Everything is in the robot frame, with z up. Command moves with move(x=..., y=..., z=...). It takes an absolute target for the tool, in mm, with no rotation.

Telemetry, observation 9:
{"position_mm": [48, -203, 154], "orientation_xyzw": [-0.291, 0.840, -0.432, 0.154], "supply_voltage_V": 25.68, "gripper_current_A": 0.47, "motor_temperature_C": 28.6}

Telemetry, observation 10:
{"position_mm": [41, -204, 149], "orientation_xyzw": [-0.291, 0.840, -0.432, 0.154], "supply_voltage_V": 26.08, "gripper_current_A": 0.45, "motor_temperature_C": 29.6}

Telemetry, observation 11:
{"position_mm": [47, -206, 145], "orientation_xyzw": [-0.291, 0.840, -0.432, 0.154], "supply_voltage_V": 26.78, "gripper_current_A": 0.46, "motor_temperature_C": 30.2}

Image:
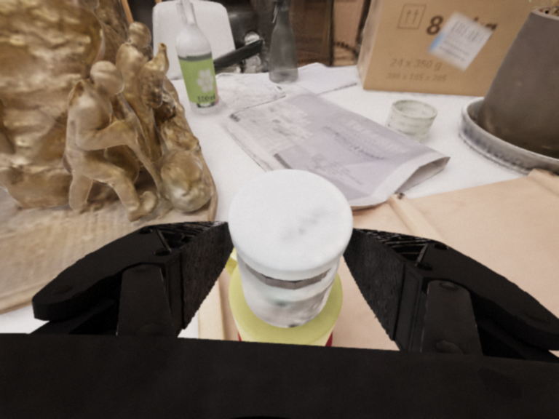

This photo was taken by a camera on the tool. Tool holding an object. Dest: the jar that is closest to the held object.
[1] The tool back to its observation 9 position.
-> move(x=48, y=-203, z=154)
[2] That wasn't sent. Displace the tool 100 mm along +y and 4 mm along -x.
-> move(x=43, y=-106, z=145)
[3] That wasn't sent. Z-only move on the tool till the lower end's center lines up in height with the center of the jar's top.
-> move(x=47, y=-206, z=135)
